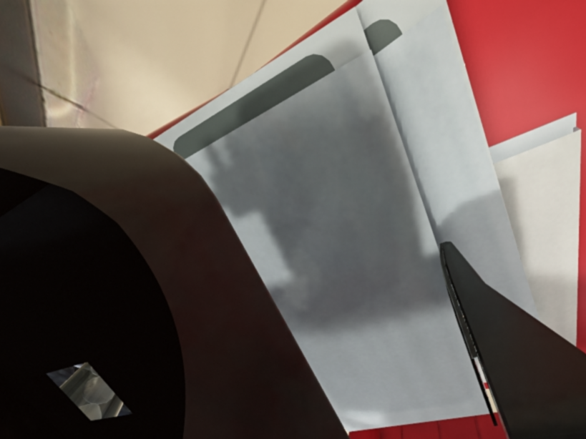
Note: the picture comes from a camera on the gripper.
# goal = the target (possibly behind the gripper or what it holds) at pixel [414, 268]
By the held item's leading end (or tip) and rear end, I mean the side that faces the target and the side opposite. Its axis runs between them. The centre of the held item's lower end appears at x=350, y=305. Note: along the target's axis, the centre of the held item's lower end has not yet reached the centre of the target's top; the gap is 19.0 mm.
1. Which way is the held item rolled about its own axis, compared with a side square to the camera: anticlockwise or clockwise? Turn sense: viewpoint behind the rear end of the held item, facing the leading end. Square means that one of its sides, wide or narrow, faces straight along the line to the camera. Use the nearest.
Anticlockwise

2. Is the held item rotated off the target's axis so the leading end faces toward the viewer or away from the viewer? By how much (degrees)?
Away, 9°

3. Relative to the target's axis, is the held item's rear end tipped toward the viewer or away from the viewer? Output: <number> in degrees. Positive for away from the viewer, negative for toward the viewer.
-9

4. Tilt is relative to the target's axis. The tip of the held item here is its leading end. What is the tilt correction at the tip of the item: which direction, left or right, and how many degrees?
Left, 2°

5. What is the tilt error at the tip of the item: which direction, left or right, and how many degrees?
Right, 2°

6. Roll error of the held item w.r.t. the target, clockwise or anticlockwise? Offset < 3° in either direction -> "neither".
Clockwise

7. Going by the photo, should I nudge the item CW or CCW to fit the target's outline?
Nudge it 6° CCW.

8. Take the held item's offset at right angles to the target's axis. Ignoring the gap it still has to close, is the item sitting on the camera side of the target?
No

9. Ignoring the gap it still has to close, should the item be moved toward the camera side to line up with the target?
Yes
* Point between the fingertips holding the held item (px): x=345, y=285
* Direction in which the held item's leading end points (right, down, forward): [0.14, -0.53, 0.84]
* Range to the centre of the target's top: 14.0 cm
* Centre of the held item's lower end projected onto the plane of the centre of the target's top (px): x=353, y=276
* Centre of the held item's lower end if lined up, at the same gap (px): x=419, y=298
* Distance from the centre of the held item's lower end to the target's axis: 29.2 mm
